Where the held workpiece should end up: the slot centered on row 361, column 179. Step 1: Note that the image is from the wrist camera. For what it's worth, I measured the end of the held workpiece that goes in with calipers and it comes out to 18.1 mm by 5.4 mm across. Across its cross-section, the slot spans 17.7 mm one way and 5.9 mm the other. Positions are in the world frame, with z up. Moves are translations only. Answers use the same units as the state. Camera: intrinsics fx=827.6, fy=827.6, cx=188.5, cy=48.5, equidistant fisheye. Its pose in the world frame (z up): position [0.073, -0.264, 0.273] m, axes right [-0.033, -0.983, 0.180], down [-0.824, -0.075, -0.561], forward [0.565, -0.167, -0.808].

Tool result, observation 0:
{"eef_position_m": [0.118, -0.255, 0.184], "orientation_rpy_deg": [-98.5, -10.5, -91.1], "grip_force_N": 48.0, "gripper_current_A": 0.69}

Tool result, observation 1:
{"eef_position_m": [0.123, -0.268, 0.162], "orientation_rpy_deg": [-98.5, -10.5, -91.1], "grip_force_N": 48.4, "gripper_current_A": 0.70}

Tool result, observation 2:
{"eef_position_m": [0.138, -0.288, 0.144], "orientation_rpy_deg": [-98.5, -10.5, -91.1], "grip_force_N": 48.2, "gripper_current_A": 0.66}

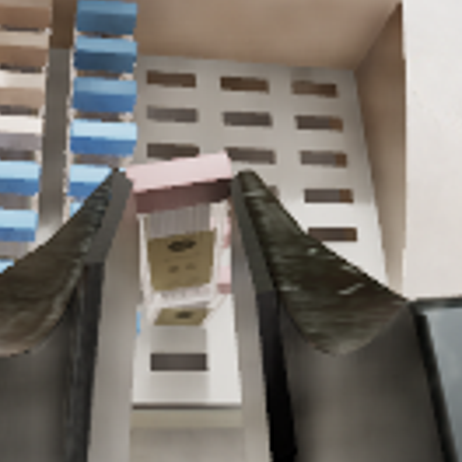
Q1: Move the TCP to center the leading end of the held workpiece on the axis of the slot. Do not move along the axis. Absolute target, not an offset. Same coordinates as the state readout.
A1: [0.130, -0.294, 0.144]
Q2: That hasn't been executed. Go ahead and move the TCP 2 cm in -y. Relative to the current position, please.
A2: [0.000, -0.020, 0.000]
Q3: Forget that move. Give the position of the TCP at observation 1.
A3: [0.123, -0.268, 0.162]
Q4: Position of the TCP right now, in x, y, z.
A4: [0.138, -0.288, 0.144]
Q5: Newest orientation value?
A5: [-98.5, -10.5, -91.1]
